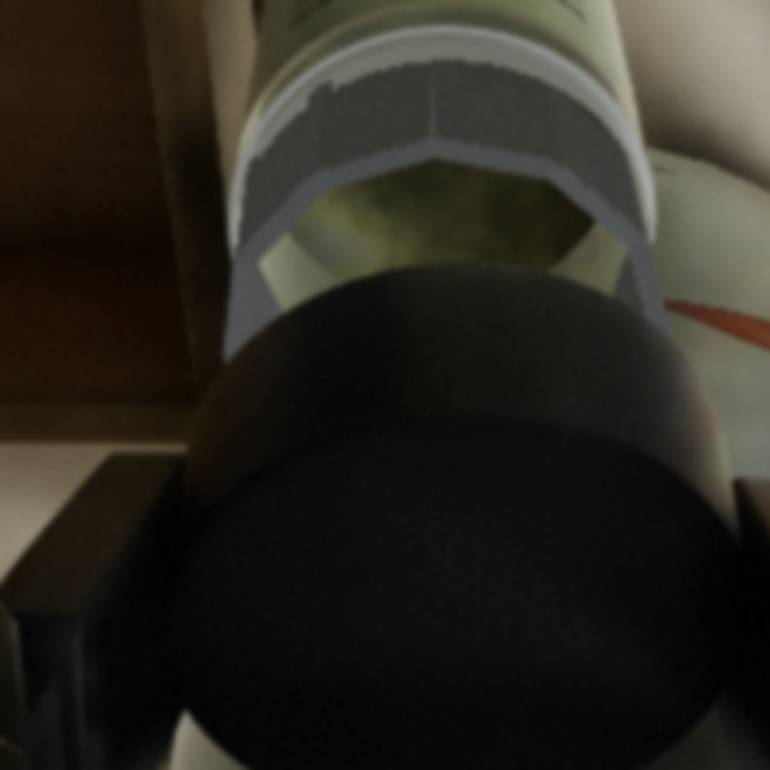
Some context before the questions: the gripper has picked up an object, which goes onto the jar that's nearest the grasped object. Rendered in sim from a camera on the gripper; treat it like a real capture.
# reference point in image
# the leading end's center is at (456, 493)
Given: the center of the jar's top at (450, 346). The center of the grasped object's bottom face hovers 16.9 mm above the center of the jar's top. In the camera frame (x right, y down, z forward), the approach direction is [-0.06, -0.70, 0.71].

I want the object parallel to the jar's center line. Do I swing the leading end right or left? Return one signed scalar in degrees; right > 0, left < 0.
-0.3

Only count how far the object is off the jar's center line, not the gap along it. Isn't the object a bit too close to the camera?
No

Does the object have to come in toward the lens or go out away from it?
in

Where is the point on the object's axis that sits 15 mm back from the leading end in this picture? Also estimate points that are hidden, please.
(459, 609)

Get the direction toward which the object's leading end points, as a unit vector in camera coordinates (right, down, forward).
[-0.06, -0.70, 0.71]

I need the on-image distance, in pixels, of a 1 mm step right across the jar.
10.1

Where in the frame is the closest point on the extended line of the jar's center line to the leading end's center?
(453, 457)

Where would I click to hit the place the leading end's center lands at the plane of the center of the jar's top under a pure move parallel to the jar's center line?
(453, 382)
